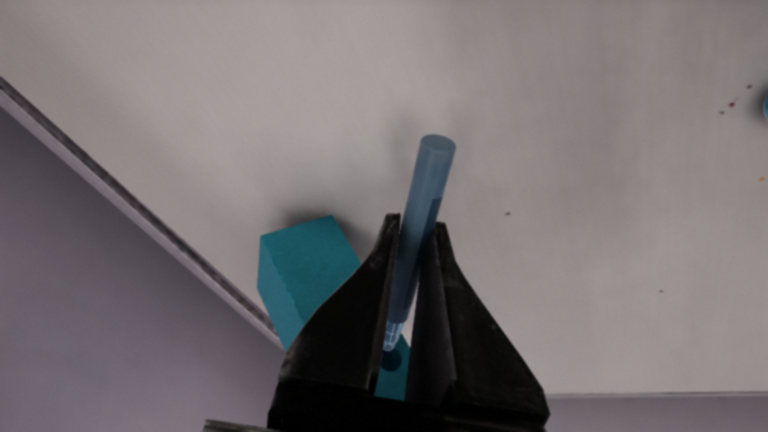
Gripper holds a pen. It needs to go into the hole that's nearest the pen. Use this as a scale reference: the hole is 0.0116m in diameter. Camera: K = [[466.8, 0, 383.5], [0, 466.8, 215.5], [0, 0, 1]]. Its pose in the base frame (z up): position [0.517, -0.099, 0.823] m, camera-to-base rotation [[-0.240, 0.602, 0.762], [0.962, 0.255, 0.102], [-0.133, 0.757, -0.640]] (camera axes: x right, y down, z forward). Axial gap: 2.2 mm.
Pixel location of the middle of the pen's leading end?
[385, 354]

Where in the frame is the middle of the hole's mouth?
[389, 358]

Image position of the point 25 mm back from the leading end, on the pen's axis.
[394, 316]

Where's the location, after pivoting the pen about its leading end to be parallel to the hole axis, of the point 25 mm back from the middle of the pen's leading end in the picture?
[399, 331]

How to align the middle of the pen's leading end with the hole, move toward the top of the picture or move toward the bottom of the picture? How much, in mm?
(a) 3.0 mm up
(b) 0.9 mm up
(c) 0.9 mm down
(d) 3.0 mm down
c

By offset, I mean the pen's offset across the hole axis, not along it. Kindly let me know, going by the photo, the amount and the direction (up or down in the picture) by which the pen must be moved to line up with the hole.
Down, 0.9 mm

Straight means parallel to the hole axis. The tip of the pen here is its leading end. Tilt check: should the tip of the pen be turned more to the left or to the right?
left

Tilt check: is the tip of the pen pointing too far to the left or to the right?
right

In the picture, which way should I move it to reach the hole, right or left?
right

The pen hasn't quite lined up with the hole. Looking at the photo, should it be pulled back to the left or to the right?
It should be pulled back to the right.

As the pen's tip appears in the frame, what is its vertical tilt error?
Tip tilted down

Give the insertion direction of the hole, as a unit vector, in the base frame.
[1.00, 0.00, 0.00]

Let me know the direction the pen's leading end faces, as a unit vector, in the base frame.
[0.96, 0.11, 0.25]

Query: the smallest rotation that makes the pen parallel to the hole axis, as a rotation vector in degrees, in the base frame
[0, 15, -7]
